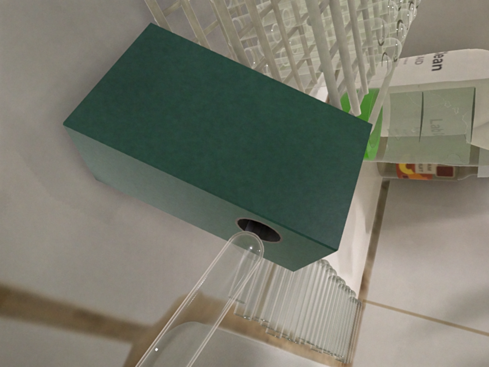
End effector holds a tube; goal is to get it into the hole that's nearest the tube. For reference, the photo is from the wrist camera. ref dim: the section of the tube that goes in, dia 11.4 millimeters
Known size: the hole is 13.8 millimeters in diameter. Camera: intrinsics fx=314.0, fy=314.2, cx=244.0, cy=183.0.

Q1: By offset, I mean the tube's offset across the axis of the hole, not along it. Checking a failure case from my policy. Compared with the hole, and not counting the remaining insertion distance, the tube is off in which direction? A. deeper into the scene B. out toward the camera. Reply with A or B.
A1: A
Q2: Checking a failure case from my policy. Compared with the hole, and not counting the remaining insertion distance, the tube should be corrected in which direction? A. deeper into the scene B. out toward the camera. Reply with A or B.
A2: B
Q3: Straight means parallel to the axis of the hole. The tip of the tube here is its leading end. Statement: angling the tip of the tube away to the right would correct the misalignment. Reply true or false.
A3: false
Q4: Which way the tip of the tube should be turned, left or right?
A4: It should be turned to the left.
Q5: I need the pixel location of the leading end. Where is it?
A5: (255, 235)
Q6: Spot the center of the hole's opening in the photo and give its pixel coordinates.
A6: (258, 230)
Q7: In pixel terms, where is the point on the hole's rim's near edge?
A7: (261, 223)
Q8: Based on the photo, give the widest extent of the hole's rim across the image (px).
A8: 47 px
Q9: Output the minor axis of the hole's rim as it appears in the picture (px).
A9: 15 px
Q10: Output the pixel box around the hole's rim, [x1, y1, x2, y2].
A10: [237, 218, 280, 241]
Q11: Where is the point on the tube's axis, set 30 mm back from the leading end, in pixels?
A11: (193, 323)
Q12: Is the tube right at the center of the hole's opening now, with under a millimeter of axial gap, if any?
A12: yes
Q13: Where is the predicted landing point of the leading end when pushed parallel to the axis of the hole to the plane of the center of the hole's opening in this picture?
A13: (256, 233)
